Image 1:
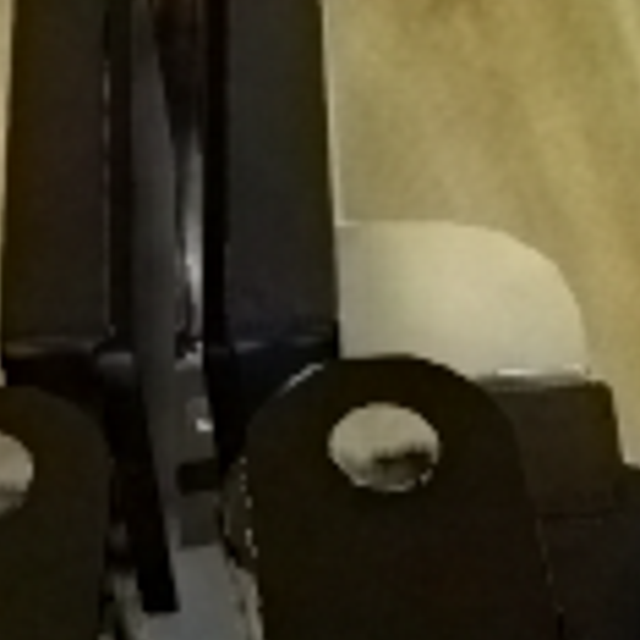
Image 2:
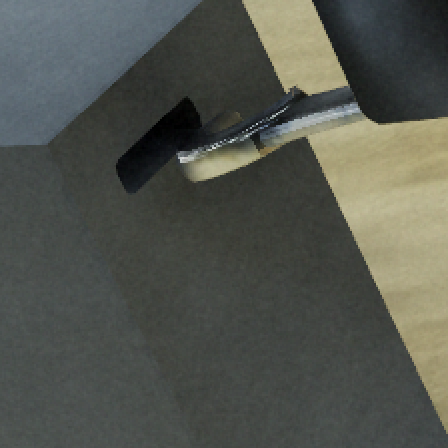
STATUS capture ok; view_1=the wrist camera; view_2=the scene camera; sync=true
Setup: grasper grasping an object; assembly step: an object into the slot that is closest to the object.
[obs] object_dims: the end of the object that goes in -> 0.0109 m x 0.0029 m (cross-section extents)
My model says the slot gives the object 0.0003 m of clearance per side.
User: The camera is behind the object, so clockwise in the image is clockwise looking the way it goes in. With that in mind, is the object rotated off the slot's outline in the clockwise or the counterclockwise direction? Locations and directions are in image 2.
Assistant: It's rotated off in the clockwise direction.
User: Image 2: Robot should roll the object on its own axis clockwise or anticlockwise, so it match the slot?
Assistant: anticlockwise
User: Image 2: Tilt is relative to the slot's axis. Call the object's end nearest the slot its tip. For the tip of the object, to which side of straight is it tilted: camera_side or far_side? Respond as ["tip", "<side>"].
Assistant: ["tip", "far_side"]
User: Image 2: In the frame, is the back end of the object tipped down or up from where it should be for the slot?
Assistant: up
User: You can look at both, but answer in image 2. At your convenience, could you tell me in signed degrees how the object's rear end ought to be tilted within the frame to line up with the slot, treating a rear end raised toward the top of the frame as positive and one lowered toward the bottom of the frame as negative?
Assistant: -8°
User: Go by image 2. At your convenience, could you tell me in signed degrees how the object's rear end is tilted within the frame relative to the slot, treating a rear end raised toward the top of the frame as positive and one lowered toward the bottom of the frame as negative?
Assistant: +8°
